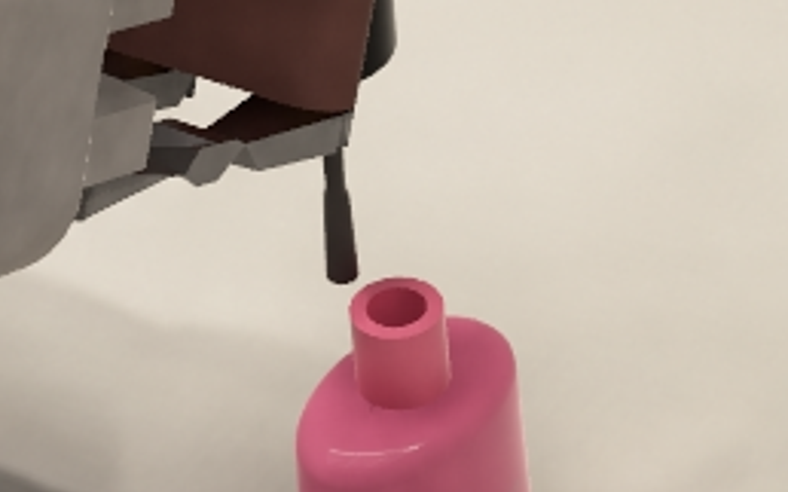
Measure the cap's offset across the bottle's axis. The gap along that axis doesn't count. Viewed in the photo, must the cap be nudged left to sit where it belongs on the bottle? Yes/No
No

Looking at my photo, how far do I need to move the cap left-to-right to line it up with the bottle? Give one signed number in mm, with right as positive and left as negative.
+5.9 mm

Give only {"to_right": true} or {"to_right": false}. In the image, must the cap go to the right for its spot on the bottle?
{"to_right": true}

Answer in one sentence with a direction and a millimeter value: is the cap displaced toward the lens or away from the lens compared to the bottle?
It is displaced 6.0 mm away from the lens.

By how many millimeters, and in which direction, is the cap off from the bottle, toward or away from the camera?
6.0 mm away from the camera

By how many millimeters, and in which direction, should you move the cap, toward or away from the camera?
6.0 mm toward the camera
